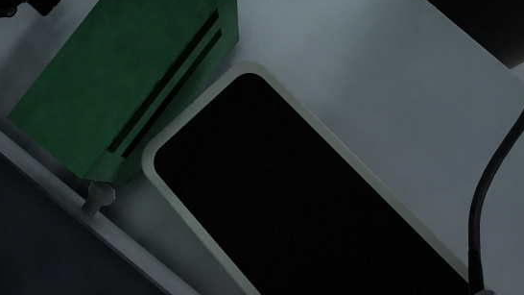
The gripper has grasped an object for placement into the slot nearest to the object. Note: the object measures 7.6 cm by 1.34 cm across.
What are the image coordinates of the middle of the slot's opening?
(172, 93)

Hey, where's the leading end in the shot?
(191, 106)

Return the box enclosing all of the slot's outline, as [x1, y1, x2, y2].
[120, 27, 221, 158]

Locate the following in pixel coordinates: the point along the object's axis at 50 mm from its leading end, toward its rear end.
(264, 184)

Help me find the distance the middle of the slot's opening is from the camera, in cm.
29.5 cm

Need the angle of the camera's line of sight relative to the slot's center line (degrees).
78 degrees

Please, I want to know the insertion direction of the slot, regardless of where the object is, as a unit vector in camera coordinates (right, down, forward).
[-0.78, -0.59, 0.22]

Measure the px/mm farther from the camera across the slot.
0.4

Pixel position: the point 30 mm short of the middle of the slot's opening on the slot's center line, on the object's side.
(222, 131)

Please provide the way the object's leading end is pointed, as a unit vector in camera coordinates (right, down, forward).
[-0.64, -0.70, 0.32]

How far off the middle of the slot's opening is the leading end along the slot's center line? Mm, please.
11.3 mm

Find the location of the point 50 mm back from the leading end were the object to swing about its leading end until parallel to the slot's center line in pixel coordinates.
(277, 170)

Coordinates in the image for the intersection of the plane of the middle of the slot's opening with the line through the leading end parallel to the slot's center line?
(173, 92)

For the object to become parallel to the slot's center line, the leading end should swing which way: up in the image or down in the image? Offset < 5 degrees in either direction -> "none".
Down

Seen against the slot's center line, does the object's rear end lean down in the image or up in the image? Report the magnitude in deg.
Down, 10 degrees

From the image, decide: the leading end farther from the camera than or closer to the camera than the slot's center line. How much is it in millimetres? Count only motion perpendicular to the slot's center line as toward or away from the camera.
Hard to tell from this view: somewhere between 4.0 mm closer and 7.0 mm farther. A closer look or another angle would help.

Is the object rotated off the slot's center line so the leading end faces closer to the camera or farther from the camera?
Farther

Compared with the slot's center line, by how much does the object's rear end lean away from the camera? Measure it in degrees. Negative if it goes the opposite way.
-6

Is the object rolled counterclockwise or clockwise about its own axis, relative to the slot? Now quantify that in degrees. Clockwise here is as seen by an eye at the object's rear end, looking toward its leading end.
0 degrees

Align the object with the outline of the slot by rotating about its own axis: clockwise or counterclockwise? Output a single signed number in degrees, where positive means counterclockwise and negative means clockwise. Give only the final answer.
0
